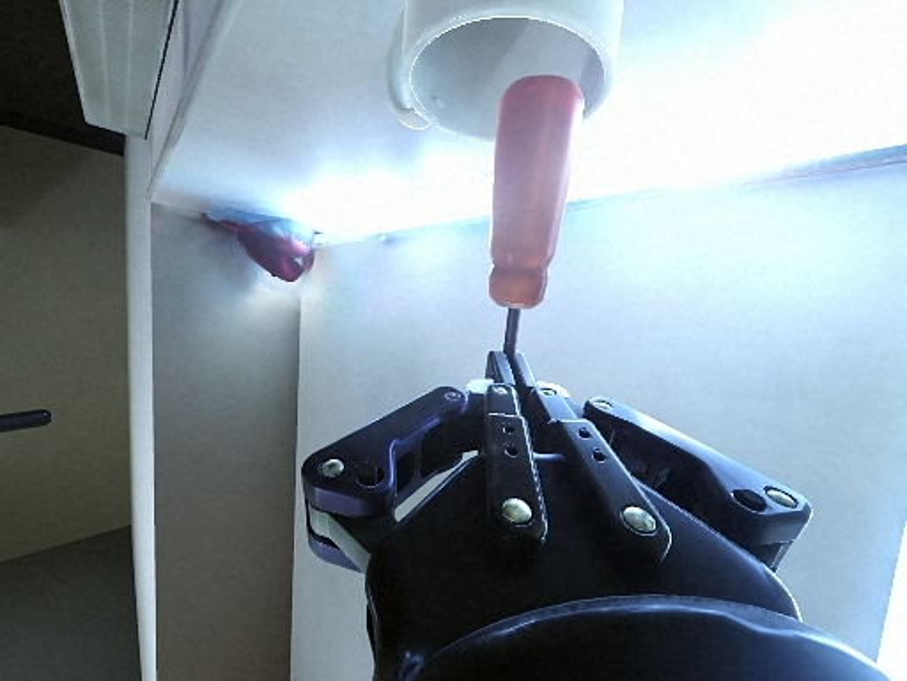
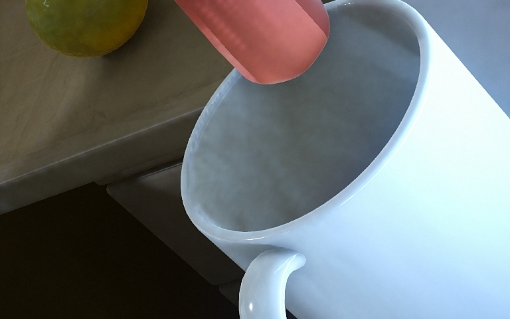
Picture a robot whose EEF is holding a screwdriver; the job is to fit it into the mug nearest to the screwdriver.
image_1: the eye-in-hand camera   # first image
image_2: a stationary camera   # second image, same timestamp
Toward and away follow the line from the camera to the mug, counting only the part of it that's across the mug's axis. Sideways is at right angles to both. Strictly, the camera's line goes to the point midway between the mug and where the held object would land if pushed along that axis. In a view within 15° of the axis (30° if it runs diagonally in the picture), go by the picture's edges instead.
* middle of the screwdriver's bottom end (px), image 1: (541, 91)
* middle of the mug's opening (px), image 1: (503, 96)
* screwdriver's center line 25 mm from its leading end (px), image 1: (533, 160)
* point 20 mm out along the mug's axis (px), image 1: (499, 142)
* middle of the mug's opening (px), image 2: (299, 112)
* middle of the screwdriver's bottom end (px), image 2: (288, 44)
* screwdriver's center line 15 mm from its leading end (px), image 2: (262, 16)
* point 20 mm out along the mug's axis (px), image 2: (259, 71)
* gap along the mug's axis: 8 mm
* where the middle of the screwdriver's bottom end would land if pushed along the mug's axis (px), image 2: (303, 60)
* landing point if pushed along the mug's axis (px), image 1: (543, 70)

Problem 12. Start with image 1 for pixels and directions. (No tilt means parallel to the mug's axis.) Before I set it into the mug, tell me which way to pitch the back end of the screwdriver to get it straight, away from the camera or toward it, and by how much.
Toward the camera by 9°

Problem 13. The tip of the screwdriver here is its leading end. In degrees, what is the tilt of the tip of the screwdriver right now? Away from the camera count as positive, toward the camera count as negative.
-9°

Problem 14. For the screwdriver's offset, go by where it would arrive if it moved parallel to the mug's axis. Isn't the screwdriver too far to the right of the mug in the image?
Yes

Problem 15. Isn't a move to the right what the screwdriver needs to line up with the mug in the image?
No

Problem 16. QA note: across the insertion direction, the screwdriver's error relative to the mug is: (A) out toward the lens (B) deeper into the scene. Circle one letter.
A

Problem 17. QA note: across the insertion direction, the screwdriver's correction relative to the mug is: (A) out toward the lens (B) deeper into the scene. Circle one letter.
B

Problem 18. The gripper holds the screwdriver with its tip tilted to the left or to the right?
The tip is tilted to the right.

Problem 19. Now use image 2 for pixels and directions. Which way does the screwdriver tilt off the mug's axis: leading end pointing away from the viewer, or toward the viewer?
away

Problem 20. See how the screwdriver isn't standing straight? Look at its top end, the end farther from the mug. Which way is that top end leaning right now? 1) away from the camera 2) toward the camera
2

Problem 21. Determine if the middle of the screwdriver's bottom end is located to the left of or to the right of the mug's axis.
right
